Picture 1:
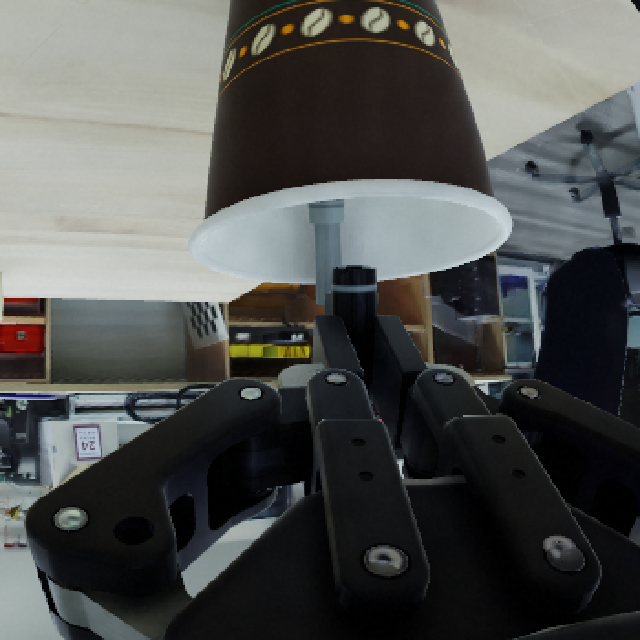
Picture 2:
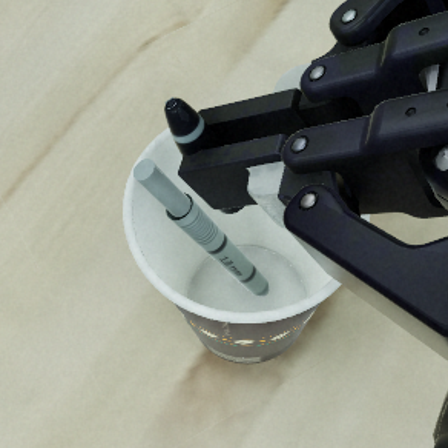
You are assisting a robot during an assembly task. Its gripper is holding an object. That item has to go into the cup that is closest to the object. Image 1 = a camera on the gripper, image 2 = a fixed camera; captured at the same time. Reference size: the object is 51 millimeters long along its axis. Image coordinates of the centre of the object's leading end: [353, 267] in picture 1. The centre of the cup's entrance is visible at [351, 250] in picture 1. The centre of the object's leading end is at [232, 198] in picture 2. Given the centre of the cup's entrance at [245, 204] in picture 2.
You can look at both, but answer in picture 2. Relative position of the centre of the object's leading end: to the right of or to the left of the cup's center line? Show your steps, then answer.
Leading end at [232, 198], cup at [245, 204]
Gap along the axis ≈ 3.8 mm
Pushed straight in, it lands at [232, 204]
Its miss has a component of 12.3 px left
Scale that way ≈ 2.79 px/mm
Offset = 12.3 / 2.79 = 4.4 mm
Final answer: left
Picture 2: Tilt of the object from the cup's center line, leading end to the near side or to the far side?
near side
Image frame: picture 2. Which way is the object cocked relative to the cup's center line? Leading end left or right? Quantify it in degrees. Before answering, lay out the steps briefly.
Leading end at [232, 198]
50 mm back along its center line: [174, 106]
If it were straight, that would be at [226, 110]
The difference has a component of 52.5 px left
At about 3.55 px/mm, that's 52.5 / 3.55 = 14.8 mm
Its tail end leans asin(14.8 / 50) = 17° that way, so its leading end points right
Final answer: 17° right
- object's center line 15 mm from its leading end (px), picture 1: [353, 320]
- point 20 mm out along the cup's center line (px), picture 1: [356, 322]
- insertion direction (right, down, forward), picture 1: [-0.04, -0.99, 0.12]
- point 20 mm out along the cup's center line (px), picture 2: [244, 174]
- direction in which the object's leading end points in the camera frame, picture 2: [0.34, 0.38, 0.86]
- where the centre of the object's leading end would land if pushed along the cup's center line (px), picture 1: [352, 254]
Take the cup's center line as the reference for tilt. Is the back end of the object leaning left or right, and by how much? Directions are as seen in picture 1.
Left, 3°
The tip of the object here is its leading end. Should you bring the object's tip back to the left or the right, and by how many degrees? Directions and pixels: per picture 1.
The left, 3°
